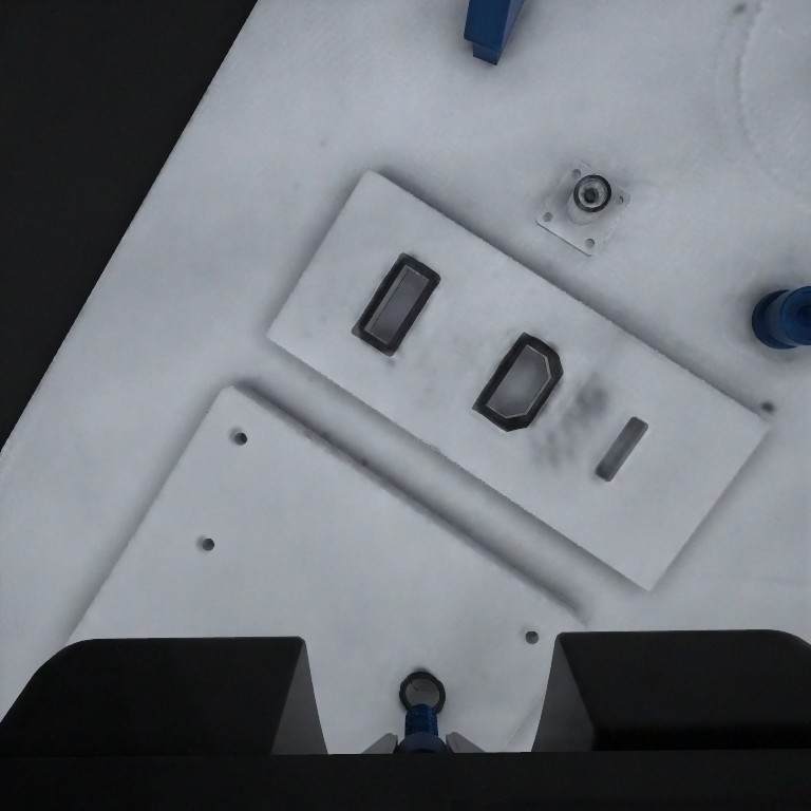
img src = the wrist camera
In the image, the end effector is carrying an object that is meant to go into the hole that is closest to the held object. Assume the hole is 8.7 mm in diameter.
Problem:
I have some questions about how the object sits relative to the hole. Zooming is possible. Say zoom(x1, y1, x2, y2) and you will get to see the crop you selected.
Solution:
zoom(340, 670, 470, 800)
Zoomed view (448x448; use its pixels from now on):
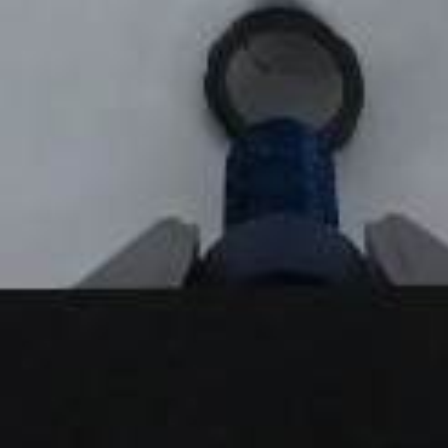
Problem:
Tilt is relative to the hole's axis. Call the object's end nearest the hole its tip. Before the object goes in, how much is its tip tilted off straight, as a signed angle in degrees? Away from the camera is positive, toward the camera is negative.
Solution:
+6.2°
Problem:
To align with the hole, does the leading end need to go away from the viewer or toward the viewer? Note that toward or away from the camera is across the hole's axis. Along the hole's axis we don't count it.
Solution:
toward
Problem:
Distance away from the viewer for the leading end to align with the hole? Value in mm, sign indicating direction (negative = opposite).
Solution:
-5
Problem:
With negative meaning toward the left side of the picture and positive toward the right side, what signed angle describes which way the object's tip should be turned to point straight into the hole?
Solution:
+5.4°
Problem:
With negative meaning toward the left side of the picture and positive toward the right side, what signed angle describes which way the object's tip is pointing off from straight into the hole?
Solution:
-5.4°
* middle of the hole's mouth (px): (284, 87)
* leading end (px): (279, 168)
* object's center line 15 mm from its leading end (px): (282, 268)
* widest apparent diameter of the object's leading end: 111 px
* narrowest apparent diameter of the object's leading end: 109 px
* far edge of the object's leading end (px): (269, 223)
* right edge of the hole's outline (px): (342, 100)
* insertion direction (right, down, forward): [0.12, -0.06, 0.99]
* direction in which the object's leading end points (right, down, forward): [0.01, 0.03, 1.00]
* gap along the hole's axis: 2 mm
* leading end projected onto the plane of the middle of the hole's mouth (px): (282, 152)
